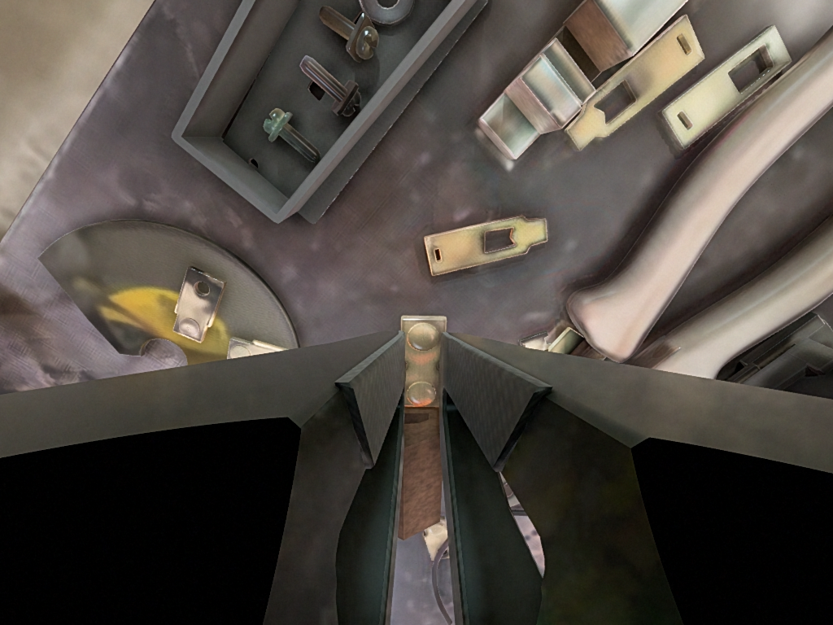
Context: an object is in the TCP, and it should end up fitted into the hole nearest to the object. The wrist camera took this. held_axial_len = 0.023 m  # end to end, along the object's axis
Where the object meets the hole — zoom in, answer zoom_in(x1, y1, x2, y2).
zoom_in(340, 300, 490, 450)
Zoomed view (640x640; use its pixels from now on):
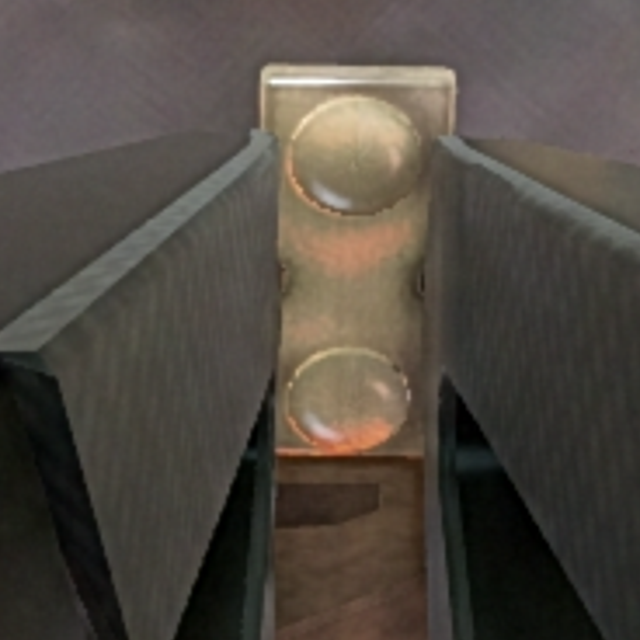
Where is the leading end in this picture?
(346, 453)
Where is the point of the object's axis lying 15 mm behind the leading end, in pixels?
(354, 222)
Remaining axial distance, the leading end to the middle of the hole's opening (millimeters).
0.9 mm
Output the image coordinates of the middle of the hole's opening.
(277, 504)
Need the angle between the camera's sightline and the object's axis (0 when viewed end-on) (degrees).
50
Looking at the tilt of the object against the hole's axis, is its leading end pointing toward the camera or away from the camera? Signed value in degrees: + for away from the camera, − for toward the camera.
5
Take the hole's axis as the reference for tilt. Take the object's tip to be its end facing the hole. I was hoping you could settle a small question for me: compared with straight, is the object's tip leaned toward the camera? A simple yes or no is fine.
No
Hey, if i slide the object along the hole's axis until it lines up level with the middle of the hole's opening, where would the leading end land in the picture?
(346, 466)
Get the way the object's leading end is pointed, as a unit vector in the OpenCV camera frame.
[-0.02, 0.90, 0.43]
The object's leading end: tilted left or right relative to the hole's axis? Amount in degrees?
1° left
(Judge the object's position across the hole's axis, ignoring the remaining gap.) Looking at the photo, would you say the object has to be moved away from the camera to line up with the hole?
No
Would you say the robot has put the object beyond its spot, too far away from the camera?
Yes
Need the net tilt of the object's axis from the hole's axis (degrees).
5
